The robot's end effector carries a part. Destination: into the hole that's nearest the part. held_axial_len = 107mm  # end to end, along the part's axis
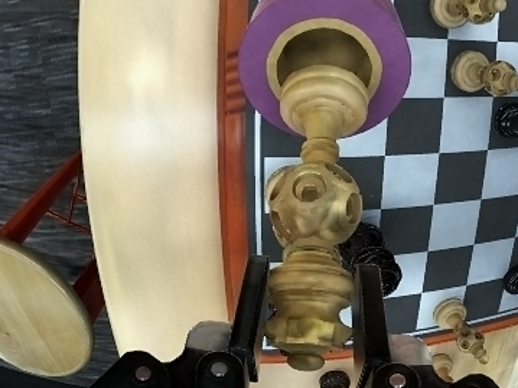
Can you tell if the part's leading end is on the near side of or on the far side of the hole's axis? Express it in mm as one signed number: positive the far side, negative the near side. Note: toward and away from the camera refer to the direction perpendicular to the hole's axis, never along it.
5.5
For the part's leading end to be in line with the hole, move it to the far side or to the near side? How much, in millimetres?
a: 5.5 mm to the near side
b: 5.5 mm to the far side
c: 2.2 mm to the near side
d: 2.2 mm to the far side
a
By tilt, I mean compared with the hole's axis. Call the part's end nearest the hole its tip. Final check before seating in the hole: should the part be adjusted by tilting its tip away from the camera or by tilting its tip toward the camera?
It should be adjusted by tilting its tip 15° away from the camera.
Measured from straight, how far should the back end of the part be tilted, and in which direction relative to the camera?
15°, toward the camera
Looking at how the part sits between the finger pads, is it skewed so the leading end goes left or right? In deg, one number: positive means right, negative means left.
-1
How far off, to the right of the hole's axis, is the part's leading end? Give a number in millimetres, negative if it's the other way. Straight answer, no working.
0.4
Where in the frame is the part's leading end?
[324, 96]
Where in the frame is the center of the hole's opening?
[324, 72]
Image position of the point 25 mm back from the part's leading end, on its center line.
[322, 145]
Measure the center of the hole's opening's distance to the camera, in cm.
18.3 cm
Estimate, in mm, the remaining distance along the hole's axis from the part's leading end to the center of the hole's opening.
10.2 mm
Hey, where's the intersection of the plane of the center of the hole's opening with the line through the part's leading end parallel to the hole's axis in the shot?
[325, 83]
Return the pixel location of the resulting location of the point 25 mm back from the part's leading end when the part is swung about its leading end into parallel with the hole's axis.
[324, 133]
